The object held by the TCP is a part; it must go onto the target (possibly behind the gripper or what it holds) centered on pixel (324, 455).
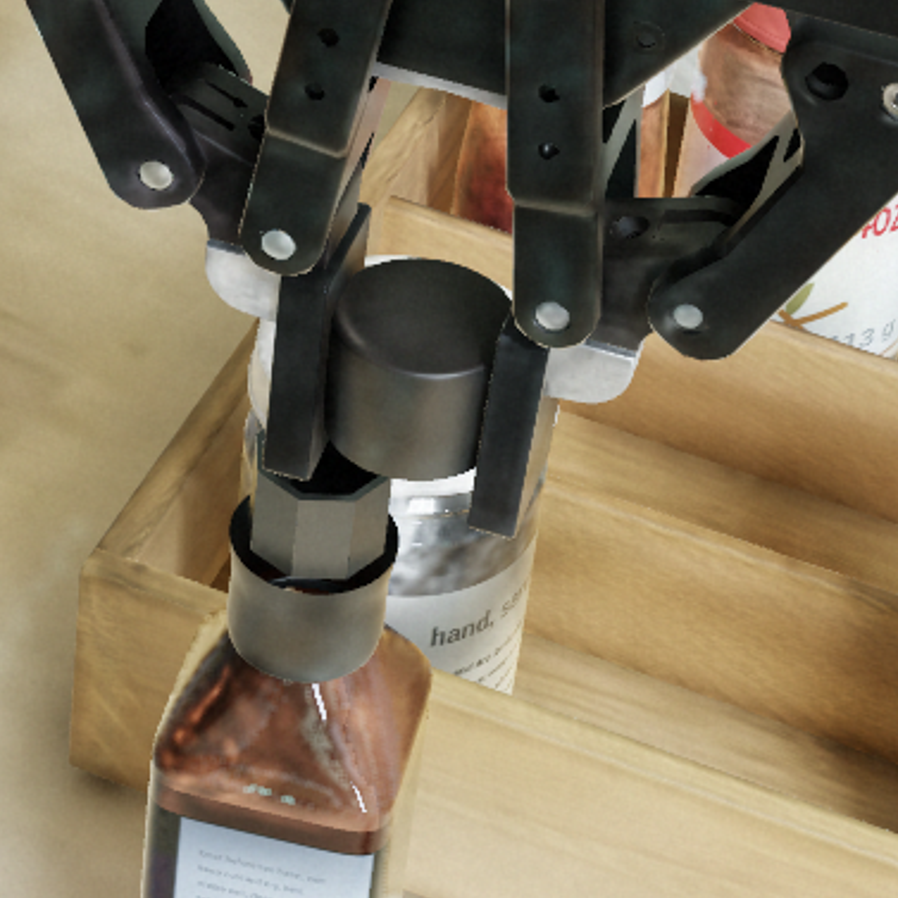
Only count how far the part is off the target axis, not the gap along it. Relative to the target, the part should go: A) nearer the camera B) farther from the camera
B
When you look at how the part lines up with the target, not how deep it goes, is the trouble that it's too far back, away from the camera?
No
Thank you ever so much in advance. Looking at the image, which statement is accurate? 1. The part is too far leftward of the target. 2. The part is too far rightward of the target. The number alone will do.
2
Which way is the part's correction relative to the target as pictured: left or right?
Left
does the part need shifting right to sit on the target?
no
